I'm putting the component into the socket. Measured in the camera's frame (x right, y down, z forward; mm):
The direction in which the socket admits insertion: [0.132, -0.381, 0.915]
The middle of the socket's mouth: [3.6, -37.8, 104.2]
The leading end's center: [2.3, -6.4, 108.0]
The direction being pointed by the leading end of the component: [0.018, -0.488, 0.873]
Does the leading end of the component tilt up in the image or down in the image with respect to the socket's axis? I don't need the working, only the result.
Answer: up
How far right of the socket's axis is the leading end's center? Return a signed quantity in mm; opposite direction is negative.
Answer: -0.1
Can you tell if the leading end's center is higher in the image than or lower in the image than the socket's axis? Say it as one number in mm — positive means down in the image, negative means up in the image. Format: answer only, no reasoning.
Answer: +30.5
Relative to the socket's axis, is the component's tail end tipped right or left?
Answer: right
